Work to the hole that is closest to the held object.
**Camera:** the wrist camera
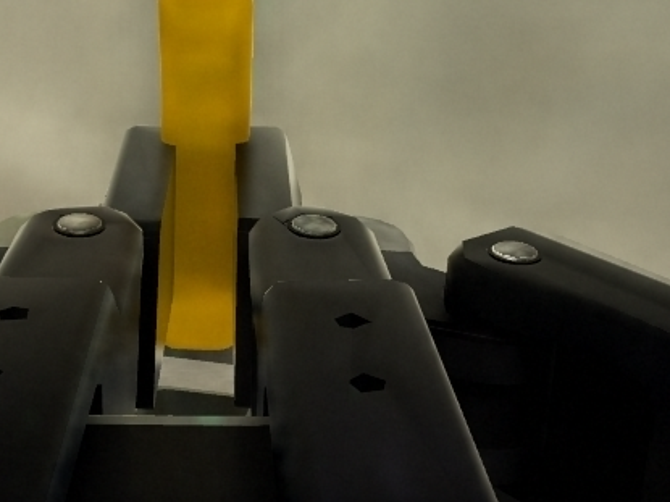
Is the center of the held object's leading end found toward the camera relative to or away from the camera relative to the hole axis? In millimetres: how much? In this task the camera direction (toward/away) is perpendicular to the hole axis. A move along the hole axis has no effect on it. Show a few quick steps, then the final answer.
Leading end at (200,333), hole at (187,418)
Gap along the axis ≈ 8.8 mm
Pushed straight in, it lands at (199,392)
Its miss has a component of 26.3 px away from the camera
Scale that way ≈ 3.35 px/mm
Offset = 26.3 / 3.35 = 7.9 mm
Answer: 7.9 mm away
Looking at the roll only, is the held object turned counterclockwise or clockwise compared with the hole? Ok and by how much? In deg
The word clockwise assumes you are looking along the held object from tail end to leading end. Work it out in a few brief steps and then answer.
Across its leading end, its midline runs from (164,331) to (237,334)
Matched to the hole, that would run from (166,328) to (236,338)
So it's rolled about 11° counterclockwise
Answer: 11° counterclockwise
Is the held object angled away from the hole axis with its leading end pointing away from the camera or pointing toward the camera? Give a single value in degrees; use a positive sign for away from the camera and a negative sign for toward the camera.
11
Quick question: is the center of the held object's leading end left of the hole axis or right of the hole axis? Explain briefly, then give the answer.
Leading end at (200,333), hole at (187,418)
Gap along the axis ≈ 8.8 mm
Pushed straight in, it lands at (199,392)
Its miss has a component of 10.6 px right
Scale that way ≈ 7.33 px/mm
Offset = 10.6 / 7.33 = 1.4 mm
Answer: right
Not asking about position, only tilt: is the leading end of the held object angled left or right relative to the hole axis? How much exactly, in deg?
1° right
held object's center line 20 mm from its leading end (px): (202,205)
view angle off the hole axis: 63°
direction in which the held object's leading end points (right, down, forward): [-0.04, 0.91, 0.40]
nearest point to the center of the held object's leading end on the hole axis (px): (189,357)
